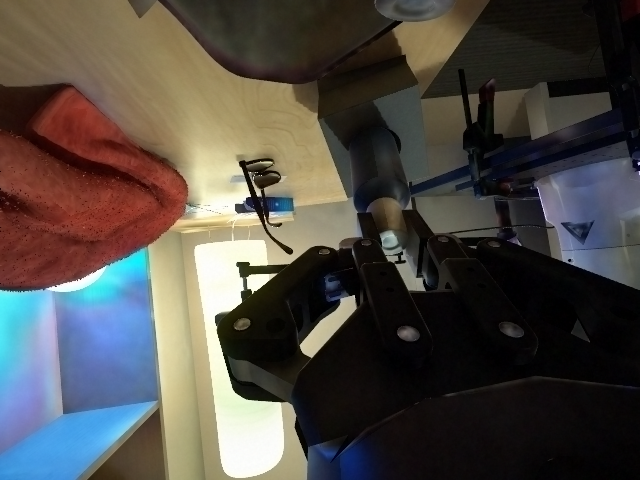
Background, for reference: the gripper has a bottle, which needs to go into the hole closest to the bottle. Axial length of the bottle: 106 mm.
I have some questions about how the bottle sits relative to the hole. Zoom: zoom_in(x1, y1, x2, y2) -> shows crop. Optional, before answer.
zoom_in(230, 50, 470, 290)
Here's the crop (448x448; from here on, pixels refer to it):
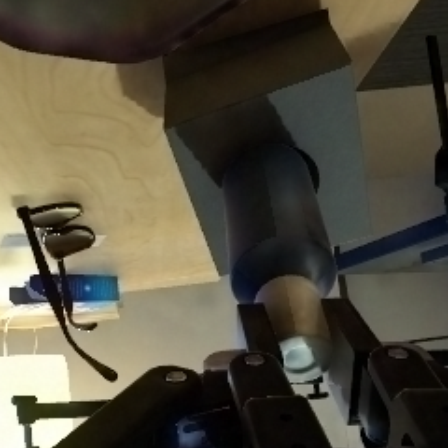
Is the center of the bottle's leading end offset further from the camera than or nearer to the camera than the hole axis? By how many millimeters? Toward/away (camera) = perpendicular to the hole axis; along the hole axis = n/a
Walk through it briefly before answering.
Leading end at [264, 181], hole at [273, 187]
Gap along the axis ≈ 3.0 mm
Pushed straight in, it lands at [263, 177]
Its miss has a component of 12.2 px nearer to the camera
Scale that way ≈ 2.09 px/mm
Offset = 12.2 / 2.09 = 5.8 mm
Answer: nearer, 5.8 mm
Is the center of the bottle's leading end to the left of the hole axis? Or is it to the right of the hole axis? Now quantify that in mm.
left, 2.9 mm
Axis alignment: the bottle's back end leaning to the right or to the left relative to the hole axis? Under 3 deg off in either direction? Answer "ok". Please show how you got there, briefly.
Leading end at [264, 181]
50 mm back along its center line: [280, 249]
If it were straight, that would be at [278, 252]
The difference has a component of 2.1 px to the right
At about 2.87 px/mm, that's 2.1 / 2.87 = 0.7 mm
Its back end leans asin(0.7 / 50) = 1° that way, so its leading end points to the left
Answer: ok
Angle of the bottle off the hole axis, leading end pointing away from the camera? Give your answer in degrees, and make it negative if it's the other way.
+1
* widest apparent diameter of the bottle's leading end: 86 px
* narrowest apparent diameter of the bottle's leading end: 73 px
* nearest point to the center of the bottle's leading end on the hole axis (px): [273, 191]
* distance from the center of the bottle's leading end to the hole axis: 6.5 mm
